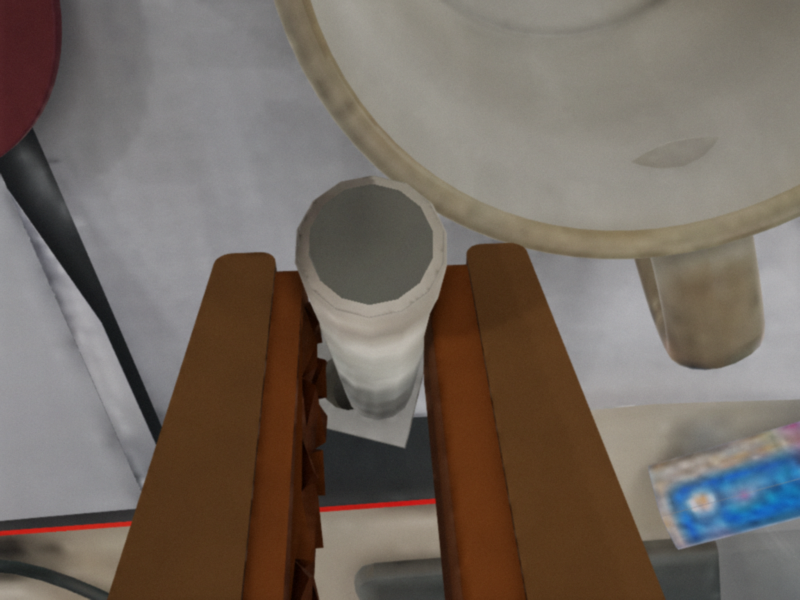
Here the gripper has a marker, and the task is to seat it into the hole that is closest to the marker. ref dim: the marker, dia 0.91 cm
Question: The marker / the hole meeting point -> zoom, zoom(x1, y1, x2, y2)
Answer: zoom(250, 290, 470, 510)
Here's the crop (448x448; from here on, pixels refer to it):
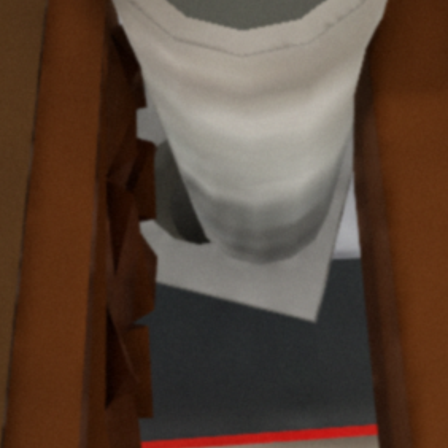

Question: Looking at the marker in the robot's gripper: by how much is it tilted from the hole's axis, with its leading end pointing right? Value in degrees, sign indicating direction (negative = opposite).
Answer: 0.1

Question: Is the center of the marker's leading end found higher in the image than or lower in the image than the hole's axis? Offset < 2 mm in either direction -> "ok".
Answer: lower

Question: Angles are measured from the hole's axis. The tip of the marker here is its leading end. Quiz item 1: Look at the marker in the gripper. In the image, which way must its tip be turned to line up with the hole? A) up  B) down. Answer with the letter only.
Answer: A

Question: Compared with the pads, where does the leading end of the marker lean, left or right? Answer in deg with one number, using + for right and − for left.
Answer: 0.0
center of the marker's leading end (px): (262, 197)
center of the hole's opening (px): (201, 184)
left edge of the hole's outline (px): (141, 184)
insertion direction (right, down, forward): [-0.02, 0.16, 0.99]
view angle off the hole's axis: 4.0 degrees
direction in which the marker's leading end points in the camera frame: [-0.02, 0.23, 0.97]

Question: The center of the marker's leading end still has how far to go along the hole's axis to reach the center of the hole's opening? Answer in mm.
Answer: Can't tell exactly when looking along the axis: probably 22 to 37 mm. A look from the side would settle it.
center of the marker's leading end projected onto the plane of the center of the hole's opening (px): (263, 215)
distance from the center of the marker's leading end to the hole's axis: 6 mm
